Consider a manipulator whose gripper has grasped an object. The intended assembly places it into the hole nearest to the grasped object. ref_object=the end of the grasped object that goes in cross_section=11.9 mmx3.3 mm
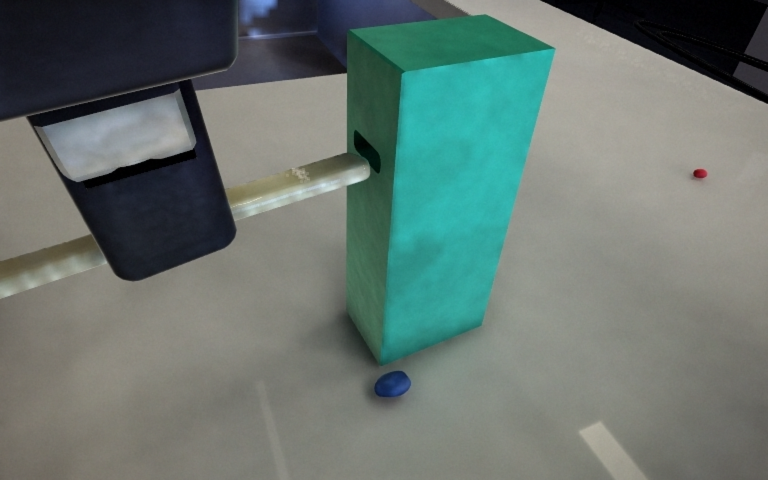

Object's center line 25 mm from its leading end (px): (258, 195)
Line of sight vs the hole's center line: 67°
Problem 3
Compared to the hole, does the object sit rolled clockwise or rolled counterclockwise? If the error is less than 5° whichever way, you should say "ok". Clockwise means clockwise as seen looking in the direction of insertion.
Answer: Counterclockwise
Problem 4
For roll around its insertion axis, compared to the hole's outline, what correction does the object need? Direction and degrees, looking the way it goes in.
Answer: Clockwise 12°
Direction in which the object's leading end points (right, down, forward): [0.87, -0.33, 0.36]
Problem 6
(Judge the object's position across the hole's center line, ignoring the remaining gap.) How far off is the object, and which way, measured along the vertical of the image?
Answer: 2.3 mm toward the bottom
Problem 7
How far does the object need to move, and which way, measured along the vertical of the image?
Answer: 2.3 mm toward the top
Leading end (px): (365, 162)
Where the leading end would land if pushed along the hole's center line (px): (371, 160)
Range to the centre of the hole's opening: 11.6 cm
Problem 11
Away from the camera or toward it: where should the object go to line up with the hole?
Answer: Away from it
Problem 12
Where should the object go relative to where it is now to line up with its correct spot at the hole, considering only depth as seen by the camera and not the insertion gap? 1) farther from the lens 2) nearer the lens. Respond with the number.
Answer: 1
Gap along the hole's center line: 1.3 mm
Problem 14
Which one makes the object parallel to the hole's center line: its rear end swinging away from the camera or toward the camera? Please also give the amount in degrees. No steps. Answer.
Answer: 1° toward
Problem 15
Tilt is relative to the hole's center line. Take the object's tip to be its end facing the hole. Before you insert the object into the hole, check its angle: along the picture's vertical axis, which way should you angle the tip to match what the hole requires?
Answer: Down
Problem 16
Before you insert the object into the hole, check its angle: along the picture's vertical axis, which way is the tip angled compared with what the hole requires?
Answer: Up
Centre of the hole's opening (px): (366, 151)
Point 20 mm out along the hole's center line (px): (281, 169)
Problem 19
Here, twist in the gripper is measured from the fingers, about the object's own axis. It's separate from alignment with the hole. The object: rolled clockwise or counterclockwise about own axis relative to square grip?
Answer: Counterclockwise
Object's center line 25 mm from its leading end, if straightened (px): (256, 186)
